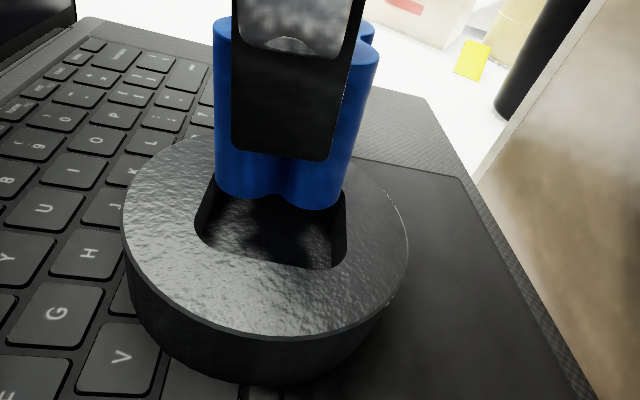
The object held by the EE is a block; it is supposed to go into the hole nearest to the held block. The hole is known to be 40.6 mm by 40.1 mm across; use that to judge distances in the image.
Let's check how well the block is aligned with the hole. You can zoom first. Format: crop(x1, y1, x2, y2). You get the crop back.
crop(130, 40, 420, 330)
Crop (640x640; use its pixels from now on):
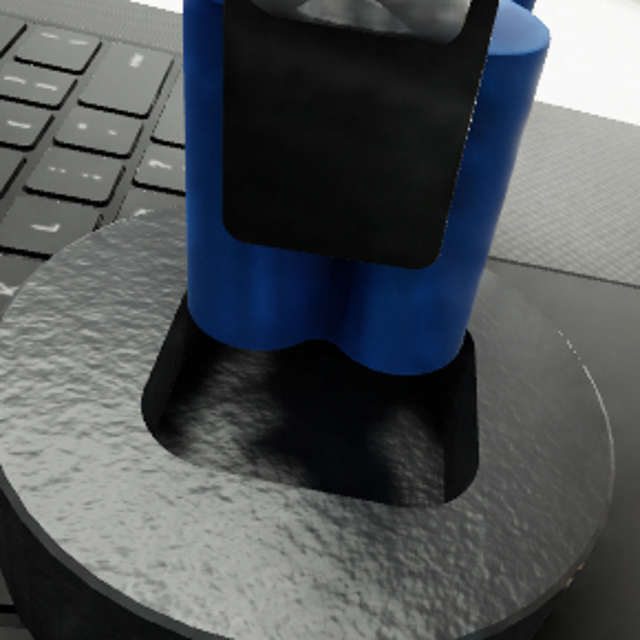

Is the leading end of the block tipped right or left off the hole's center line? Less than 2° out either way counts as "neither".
right

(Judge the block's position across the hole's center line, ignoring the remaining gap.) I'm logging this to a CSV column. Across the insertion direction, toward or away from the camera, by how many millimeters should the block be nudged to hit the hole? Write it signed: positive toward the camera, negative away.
14.2

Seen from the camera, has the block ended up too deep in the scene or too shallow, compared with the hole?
Too deep
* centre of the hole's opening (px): (326, 367)
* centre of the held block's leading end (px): (336, 277)
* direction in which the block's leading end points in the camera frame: [-0.17, 0.73, 0.66]
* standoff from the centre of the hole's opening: 3.9 mm
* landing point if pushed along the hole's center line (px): (331, 299)
